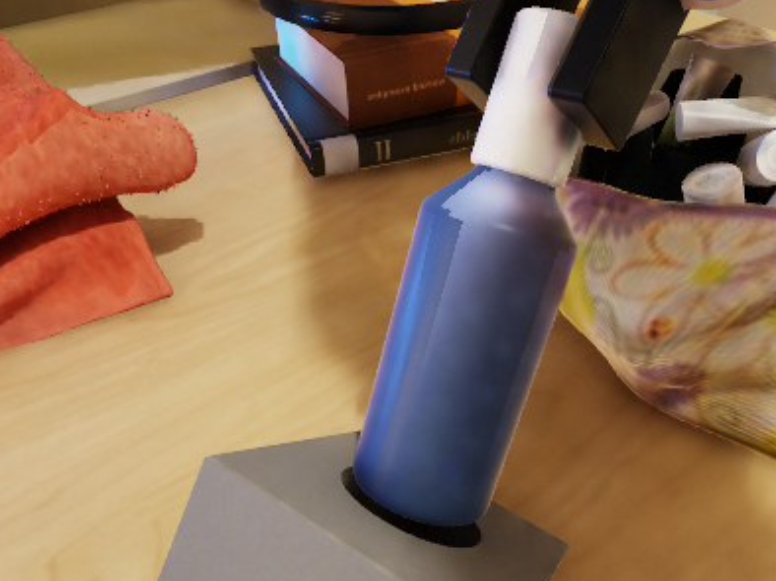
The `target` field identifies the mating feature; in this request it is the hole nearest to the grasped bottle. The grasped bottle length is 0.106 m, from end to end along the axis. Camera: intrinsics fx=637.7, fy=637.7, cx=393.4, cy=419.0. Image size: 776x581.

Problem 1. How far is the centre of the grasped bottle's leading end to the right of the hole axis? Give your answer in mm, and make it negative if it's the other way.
0
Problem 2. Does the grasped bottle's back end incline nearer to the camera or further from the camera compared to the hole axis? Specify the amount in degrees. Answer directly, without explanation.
8° nearer
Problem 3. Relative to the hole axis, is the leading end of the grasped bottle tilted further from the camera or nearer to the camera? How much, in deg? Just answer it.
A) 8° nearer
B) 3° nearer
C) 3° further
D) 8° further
D
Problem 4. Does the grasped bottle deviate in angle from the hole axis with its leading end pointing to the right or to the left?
right
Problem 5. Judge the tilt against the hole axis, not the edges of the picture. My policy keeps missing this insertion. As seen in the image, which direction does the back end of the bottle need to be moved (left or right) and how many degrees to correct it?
Right, 6 degrees
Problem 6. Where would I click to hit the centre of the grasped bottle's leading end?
(418, 490)
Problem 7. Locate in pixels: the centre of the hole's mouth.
(411, 503)
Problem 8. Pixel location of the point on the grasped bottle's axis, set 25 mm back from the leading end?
(447, 401)
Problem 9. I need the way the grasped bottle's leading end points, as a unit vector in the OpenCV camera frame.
[-0.27, 0.90, 0.35]
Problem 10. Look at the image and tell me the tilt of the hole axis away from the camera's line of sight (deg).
71
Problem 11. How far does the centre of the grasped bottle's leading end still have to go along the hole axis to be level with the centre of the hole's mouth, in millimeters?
4 mm
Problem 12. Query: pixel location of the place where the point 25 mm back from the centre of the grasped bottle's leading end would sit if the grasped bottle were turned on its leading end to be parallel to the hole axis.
(460, 402)
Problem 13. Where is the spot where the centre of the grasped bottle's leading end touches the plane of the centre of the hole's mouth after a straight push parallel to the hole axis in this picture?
(412, 503)
